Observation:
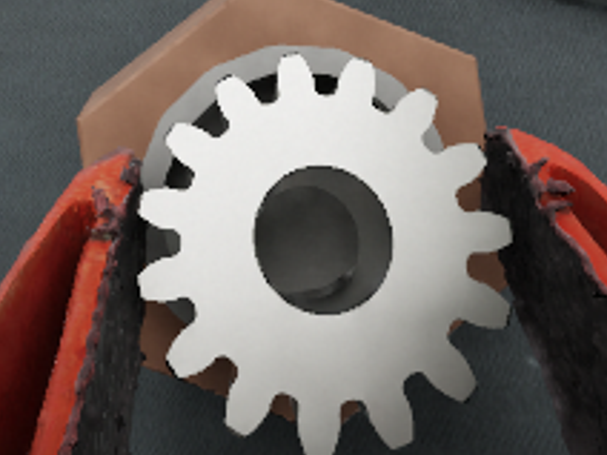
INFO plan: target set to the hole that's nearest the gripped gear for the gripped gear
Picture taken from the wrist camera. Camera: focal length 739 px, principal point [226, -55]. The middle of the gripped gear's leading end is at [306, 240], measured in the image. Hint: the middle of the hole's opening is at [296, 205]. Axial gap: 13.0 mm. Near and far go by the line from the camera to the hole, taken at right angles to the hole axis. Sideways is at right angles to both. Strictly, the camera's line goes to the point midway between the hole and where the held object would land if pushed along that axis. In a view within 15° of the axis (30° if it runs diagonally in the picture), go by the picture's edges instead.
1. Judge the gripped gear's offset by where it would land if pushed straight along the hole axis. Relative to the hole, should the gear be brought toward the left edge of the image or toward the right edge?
It should be brought toward the right edge.
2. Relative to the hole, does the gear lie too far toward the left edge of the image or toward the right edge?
It lies too far toward the left edge.
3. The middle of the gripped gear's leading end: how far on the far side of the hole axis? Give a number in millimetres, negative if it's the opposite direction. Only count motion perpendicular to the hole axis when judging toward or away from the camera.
+0.4
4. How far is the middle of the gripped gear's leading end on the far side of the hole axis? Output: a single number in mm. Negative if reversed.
+0.4
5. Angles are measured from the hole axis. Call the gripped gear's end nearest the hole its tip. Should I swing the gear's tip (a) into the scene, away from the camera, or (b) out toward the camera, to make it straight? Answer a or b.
b
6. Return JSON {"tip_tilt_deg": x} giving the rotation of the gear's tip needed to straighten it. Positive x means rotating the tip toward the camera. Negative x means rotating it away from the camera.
{"tip_tilt_deg": 22}
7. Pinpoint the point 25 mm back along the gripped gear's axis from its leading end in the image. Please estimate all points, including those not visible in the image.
[322, 237]
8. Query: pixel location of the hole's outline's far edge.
[348, 327]
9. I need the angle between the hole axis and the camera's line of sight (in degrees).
21°
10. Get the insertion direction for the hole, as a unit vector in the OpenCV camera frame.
[-0.06, 0.01, 1.00]
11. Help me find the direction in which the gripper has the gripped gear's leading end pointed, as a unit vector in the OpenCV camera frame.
[0.03, 0.38, 0.92]
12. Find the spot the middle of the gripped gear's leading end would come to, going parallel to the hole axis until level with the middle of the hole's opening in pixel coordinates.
[292, 209]
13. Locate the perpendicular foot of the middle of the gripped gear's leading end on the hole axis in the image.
[309, 236]
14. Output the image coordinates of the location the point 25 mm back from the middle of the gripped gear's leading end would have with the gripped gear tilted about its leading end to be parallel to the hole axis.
[343, 330]
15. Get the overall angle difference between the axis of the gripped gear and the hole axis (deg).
23°
